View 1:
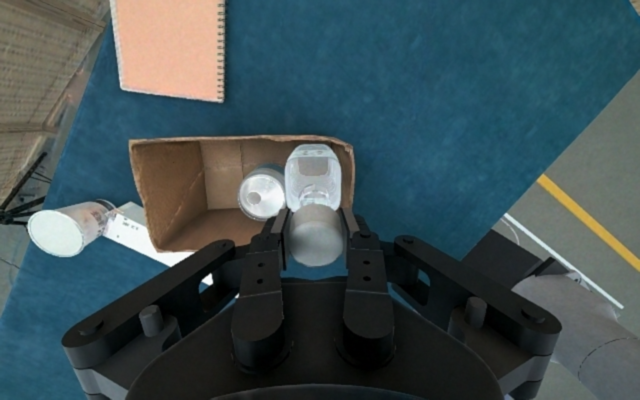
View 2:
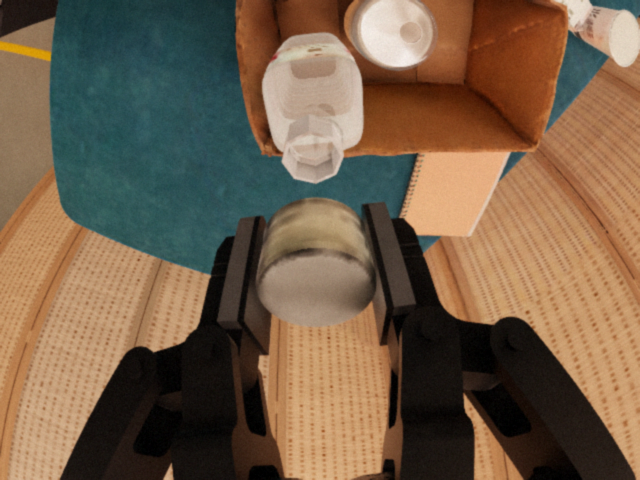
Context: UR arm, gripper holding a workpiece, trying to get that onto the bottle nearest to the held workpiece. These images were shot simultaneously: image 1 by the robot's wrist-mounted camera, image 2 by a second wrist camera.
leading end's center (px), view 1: (315, 226)
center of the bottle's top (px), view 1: (315, 205)
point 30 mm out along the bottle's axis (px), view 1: (315, 219)
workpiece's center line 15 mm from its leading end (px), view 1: (315, 240)
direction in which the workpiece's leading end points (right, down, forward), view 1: [-0.01, -0.46, 0.89]
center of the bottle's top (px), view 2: (312, 158)
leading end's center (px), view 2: (315, 242)
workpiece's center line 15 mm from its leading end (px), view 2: (316, 277)
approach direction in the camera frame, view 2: [-0.03, -0.74, 0.68]
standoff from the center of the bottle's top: 4.55 cm
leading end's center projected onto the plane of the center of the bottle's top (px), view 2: (313, 163)
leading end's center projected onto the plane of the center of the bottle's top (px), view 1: (315, 202)
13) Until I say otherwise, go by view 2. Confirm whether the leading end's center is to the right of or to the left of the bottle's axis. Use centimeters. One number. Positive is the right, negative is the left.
0.02
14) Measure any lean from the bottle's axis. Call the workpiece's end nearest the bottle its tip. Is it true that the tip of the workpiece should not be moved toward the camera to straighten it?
No
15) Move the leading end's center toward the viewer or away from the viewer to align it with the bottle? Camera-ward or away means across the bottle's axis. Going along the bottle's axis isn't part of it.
toward
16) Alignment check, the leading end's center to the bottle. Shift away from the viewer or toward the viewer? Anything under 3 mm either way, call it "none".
none
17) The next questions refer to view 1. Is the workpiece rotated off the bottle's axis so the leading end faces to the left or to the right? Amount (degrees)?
1° right
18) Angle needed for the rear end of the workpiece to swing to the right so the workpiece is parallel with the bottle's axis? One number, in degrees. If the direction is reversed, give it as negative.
1
